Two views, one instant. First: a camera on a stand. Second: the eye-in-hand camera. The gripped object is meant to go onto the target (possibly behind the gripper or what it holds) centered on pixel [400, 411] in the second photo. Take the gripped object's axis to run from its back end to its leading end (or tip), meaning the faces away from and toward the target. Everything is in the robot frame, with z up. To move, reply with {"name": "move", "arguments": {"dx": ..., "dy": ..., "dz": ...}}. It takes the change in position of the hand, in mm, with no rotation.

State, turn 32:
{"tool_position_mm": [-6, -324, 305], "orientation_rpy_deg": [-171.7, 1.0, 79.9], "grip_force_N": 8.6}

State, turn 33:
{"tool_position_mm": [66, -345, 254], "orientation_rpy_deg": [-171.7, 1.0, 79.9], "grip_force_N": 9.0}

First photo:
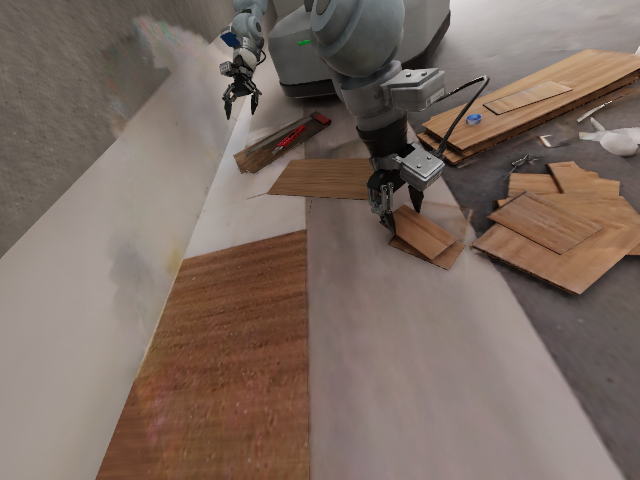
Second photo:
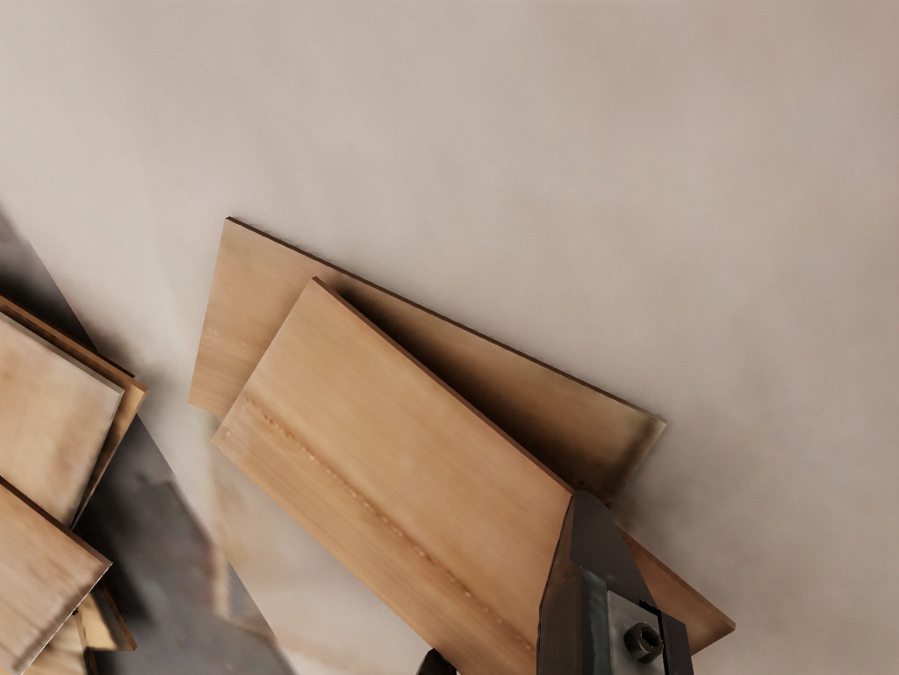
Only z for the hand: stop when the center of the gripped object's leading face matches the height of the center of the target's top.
{"name": "move", "arguments": {"dx": 0, "dy": 0, "dz": -18}}

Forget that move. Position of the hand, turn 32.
[-6, -324, 305]
